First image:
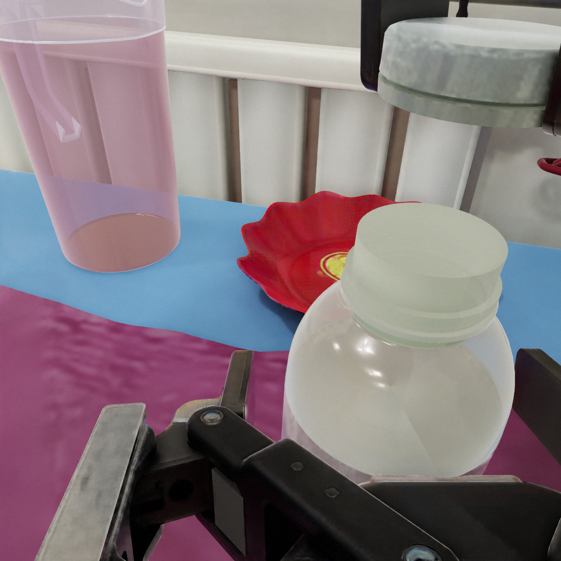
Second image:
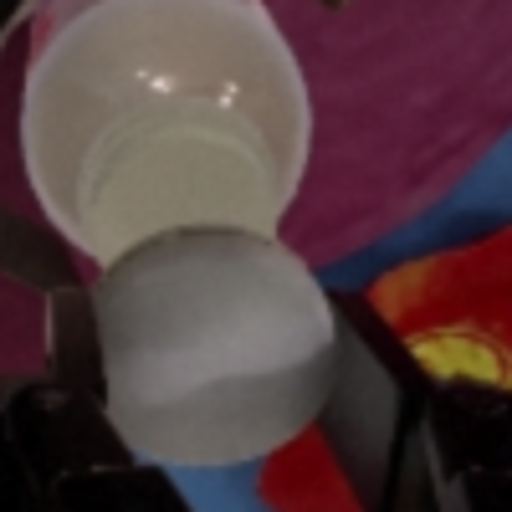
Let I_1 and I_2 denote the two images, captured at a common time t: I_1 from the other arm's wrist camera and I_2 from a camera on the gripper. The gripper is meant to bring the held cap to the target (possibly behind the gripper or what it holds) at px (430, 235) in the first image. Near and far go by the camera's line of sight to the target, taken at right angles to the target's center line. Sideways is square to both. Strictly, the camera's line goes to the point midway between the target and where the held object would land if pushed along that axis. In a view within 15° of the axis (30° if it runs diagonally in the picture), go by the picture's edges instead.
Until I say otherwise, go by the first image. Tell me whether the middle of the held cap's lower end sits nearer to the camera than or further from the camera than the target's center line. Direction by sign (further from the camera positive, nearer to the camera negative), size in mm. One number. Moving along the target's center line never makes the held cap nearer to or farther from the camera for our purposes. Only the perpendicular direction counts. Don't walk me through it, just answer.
2.7

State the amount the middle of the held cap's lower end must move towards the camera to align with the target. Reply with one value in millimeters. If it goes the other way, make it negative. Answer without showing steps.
2.7
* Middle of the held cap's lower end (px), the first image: [474, 96]
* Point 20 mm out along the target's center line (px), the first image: [448, 155]
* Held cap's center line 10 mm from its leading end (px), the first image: [488, 41]
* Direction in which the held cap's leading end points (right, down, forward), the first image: [-0.02, 0.81, 0.59]
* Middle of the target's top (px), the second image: [183, 226]
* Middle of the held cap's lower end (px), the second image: [200, 330]
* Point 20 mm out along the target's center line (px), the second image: [197, 277]
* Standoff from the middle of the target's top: 31.8 mm
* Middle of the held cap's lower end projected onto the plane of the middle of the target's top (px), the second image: [178, 243]
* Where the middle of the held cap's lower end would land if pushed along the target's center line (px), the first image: [441, 232]

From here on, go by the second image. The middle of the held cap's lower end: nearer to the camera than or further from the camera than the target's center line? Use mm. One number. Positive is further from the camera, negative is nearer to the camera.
3.1

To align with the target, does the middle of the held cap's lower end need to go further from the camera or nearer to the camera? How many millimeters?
Nearer, 3.1 mm
